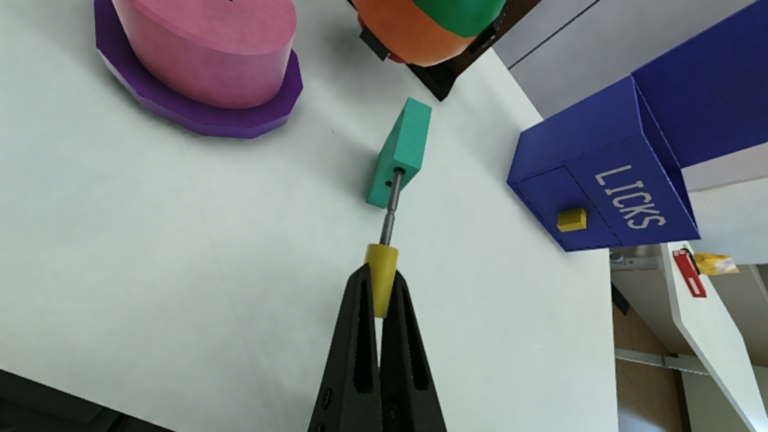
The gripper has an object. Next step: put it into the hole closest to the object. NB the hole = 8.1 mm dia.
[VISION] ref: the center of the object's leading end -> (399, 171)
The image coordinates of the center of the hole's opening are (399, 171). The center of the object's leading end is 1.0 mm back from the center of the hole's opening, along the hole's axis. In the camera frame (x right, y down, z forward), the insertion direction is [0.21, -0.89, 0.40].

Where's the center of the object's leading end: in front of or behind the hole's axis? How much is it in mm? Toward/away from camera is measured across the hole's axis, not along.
0.7 mm in front

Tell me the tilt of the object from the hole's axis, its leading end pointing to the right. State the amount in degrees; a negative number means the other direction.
-1

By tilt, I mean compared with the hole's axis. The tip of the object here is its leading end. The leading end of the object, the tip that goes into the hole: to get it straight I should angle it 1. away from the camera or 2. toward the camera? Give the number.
1

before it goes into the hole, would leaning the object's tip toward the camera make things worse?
yes

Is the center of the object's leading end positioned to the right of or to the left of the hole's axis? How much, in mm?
0.1 mm right

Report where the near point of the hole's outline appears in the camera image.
(400, 167)

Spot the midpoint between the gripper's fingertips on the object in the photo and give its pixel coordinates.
(378, 273)

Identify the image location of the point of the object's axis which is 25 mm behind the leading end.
(391, 209)

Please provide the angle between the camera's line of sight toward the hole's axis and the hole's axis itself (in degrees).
55

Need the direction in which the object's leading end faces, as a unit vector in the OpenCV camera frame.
[0.20, -0.94, 0.28]

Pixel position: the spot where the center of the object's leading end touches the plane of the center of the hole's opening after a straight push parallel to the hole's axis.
(399, 170)

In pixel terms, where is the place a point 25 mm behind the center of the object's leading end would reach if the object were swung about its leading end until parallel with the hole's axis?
(391, 207)
